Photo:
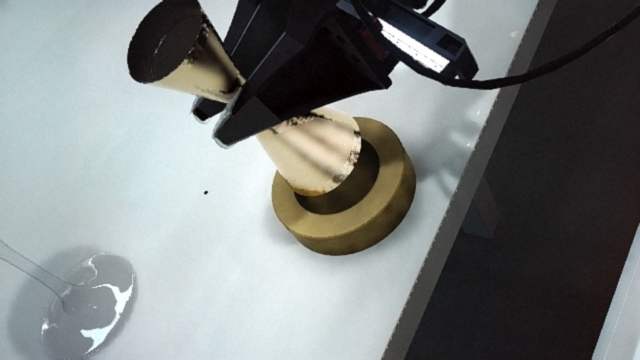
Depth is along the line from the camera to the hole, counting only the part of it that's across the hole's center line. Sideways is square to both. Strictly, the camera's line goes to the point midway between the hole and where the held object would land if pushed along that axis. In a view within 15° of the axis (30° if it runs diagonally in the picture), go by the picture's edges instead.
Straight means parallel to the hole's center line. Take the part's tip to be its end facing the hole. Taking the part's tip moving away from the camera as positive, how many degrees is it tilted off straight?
4°

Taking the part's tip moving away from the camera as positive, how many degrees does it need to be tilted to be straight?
-4°

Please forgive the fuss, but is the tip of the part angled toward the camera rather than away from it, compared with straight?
No

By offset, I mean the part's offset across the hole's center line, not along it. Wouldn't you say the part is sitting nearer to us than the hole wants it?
No

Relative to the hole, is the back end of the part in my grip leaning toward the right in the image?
No

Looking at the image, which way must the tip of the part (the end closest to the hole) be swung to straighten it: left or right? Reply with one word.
left
